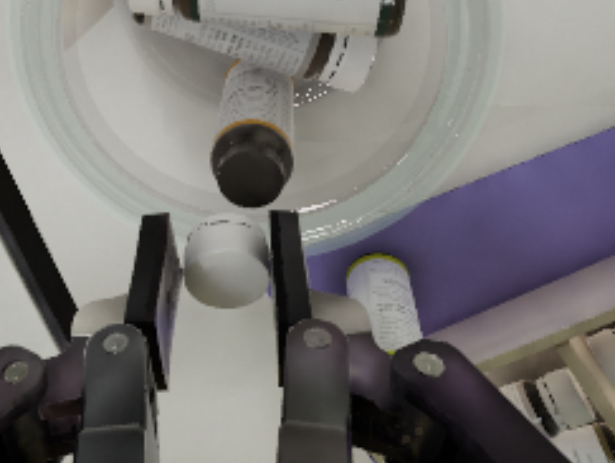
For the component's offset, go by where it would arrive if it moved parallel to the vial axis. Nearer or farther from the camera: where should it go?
nearer
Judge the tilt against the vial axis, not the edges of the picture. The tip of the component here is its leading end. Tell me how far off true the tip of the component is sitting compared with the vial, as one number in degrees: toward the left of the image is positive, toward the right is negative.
5°
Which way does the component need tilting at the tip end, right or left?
Right
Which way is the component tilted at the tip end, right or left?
Left
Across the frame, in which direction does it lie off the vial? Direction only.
left
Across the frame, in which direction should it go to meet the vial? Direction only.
right
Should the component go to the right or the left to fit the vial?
It should go to the right.
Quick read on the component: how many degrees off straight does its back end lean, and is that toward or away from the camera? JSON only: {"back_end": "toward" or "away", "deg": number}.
{"back_end": "away", "deg": 9}
